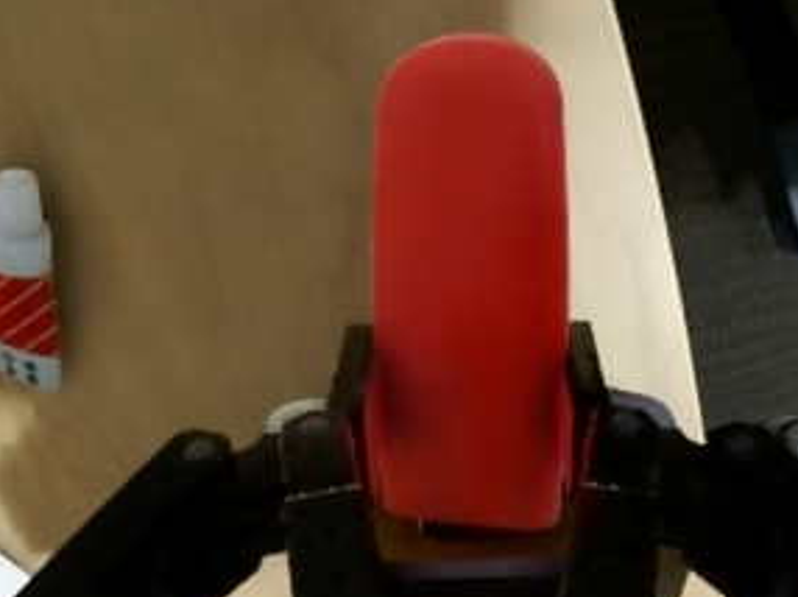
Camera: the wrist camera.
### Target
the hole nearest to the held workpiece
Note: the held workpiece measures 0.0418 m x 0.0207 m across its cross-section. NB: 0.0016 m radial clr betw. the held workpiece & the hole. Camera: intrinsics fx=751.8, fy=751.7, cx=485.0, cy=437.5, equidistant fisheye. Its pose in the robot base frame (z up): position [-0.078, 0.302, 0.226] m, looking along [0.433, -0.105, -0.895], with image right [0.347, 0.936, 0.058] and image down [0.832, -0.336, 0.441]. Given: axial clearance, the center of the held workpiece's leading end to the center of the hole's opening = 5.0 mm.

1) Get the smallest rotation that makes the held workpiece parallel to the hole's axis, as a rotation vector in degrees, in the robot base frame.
[1, 3, 0]
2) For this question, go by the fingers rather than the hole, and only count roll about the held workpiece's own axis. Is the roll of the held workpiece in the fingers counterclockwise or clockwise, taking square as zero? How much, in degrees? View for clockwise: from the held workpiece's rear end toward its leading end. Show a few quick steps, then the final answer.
Across its leading end, its midline runs from (389, 487) to (559, 503)
Square in the fingers, that would run from (387, 496) to (559, 494)
So it's rolled about 9° clockwise
Answer: Clockwise, 9°
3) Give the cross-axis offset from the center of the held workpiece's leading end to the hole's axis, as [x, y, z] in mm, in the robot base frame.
[2.6, 8.5, -1.7]
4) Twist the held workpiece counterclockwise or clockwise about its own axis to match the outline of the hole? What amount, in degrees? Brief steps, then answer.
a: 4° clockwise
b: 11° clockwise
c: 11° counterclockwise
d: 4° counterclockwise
Across its leading end, its midline runs from (389, 487) to (559, 503)
Matched to the hole, that would run from (387, 498) to (559, 492)
So it's rolled about 11° clockwise
Answer: c
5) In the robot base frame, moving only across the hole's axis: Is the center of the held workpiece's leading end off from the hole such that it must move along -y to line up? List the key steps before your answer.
Move right ≈ 8.7 mm, along [0.35, 0.93, 0.07]
Move to the far side ≈ 2.4 mm, along [-0.21, 0.15, -0.97]
y: 8.7 × 0.93 + 2.4 × 0.15 = 8.5 mm
Answer: No
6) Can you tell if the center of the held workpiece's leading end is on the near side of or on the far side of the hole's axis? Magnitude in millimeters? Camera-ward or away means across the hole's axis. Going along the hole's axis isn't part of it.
Near side, 2.4 mm
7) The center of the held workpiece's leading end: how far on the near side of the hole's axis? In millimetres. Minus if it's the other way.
2.4
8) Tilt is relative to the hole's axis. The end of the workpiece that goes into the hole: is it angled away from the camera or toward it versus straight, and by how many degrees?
Toward the camera, 4°
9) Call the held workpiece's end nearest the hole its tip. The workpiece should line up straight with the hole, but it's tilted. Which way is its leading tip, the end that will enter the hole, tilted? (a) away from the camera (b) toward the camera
b
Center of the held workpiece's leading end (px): (473, 495)
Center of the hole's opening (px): (509, 503)
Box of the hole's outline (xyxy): [418, 467, 606, 543]
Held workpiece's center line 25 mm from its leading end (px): (473, 411)
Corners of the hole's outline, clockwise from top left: (418, 474), (590, 467), (606, 534), (418, 543)
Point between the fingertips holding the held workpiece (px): (470, 356)
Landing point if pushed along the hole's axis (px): (473, 510)
